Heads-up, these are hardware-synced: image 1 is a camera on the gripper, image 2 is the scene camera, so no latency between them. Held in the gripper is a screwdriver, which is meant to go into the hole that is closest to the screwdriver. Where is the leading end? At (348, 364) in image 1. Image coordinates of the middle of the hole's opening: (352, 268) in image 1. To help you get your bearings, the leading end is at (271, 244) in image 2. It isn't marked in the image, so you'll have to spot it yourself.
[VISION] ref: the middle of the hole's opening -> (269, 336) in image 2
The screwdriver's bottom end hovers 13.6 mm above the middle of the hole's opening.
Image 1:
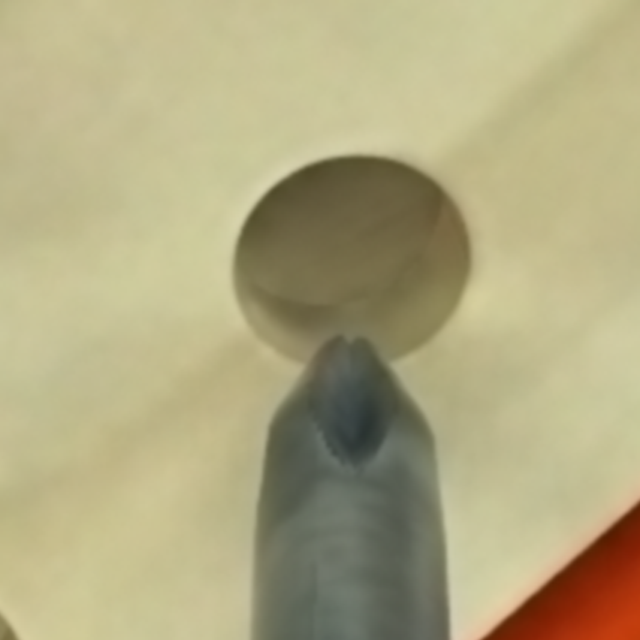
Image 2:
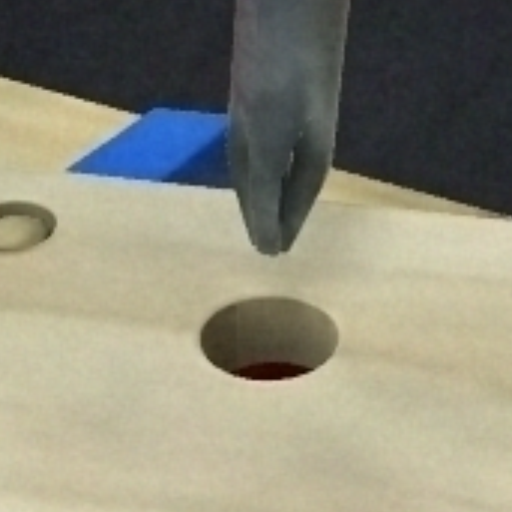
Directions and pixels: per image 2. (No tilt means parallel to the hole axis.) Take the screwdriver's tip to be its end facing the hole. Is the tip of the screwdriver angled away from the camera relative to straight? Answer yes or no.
yes

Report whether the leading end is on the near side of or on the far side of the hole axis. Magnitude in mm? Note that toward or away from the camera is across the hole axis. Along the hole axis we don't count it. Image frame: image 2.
Near side, 2.6 mm

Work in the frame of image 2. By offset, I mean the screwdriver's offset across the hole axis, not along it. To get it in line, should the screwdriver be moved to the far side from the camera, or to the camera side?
To the far side from the camera, 2.6 mm.

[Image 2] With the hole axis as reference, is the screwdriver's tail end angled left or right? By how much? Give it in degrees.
Right, 5°

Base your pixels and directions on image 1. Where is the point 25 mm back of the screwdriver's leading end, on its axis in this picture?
(350, 603)

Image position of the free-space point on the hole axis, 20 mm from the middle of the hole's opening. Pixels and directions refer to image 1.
(410, 429)

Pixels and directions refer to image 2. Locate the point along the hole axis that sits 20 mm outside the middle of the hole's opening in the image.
(263, 178)

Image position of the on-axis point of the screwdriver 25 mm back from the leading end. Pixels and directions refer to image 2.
(289, 44)

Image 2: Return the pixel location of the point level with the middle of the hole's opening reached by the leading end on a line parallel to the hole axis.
(275, 350)

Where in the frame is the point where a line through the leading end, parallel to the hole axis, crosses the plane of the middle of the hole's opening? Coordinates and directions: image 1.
(313, 257)

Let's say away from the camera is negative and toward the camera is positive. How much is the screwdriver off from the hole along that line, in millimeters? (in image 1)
+1.5 mm
